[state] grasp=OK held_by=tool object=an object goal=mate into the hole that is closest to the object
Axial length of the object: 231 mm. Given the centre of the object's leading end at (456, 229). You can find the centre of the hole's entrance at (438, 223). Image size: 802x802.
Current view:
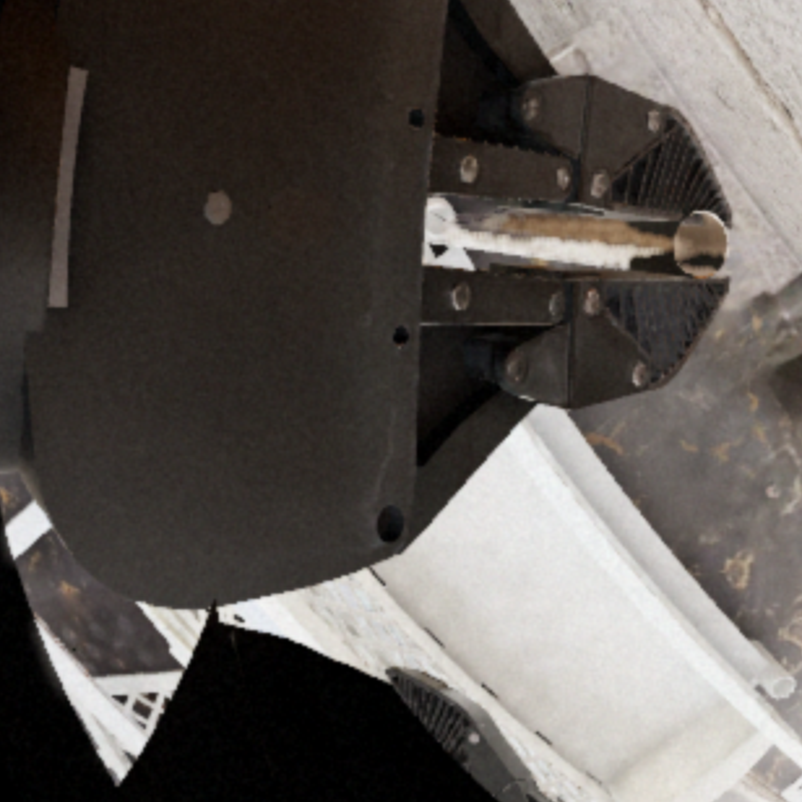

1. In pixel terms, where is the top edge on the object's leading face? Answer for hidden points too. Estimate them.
(455, 213)
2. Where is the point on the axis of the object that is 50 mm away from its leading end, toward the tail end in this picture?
(483, 231)
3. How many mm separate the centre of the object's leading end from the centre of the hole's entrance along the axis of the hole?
Unclear when looking along the axis: about 0 to 37 mm. A look from the side would settle it.
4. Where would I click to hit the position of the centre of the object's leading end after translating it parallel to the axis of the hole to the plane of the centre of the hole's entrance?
(455, 228)
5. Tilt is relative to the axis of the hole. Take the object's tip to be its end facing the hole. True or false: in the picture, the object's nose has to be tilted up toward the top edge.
True
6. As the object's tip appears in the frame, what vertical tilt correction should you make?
Tip tilted up
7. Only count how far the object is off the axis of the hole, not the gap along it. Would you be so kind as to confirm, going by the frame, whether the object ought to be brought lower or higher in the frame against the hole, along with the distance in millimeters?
Higher, 2.5 mm
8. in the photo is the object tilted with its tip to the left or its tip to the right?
left
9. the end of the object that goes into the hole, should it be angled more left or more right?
right
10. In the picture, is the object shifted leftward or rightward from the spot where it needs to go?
It's shifted rightward.
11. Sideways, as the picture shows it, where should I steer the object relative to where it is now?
Further left
